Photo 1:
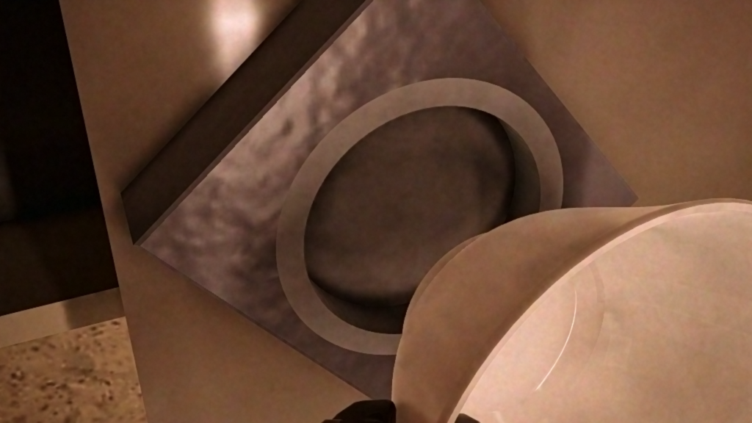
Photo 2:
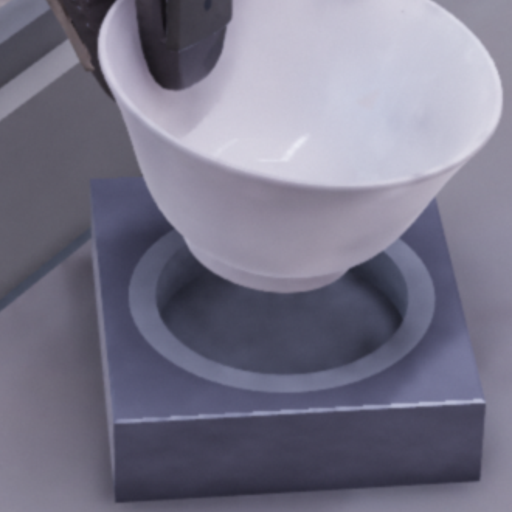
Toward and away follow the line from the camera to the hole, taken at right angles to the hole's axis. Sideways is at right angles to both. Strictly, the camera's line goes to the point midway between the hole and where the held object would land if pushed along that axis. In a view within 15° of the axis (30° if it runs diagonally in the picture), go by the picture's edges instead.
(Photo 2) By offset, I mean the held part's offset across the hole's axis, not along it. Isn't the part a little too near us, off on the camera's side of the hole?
Yes

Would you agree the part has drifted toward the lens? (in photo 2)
Yes

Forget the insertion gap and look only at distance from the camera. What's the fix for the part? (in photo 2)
Move it away from the camera.

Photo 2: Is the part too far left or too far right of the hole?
left

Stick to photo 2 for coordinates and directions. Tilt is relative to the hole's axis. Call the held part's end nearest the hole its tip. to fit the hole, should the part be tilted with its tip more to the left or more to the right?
right

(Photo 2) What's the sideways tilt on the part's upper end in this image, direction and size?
Right, 8°
